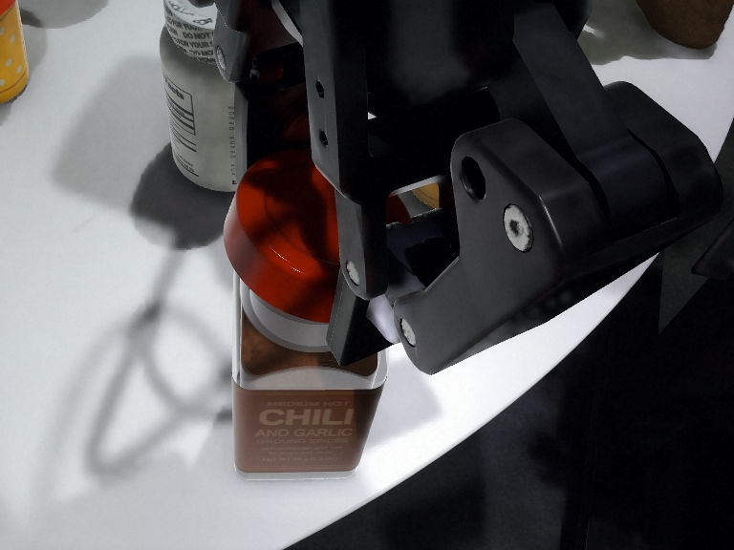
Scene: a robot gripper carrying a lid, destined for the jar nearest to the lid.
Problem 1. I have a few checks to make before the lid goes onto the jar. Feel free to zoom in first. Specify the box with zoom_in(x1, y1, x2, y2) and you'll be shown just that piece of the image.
zoom_in(150, 40, 470, 360)
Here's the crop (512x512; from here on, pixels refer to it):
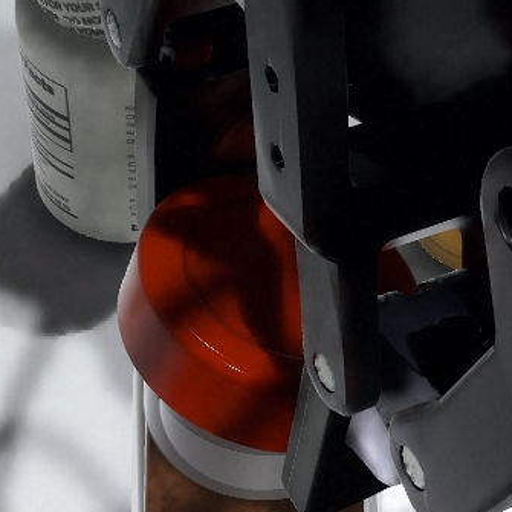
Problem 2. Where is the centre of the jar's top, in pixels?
(266, 349)
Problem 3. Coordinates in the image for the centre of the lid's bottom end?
(260, 335)
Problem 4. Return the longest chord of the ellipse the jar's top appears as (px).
244 px
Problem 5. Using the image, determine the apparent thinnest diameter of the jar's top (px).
201 px
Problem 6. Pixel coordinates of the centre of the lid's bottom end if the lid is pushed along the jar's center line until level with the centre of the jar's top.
(257, 357)
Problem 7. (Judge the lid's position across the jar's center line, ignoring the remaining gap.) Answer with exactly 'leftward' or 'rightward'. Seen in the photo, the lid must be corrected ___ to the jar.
rightward
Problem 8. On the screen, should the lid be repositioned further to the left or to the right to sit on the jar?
It should be repositioned further to the right.
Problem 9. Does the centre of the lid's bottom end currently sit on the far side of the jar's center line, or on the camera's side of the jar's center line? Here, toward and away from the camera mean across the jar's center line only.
Camera's side
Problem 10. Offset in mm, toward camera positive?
2 mm
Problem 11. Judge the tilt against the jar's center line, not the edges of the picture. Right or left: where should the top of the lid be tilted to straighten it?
left
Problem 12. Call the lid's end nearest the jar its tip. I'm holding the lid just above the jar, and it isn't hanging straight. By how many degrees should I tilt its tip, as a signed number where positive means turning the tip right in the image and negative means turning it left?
13°
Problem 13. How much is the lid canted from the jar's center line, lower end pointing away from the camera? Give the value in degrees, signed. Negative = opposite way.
-9
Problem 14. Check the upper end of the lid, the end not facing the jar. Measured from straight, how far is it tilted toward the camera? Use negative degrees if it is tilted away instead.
-9°
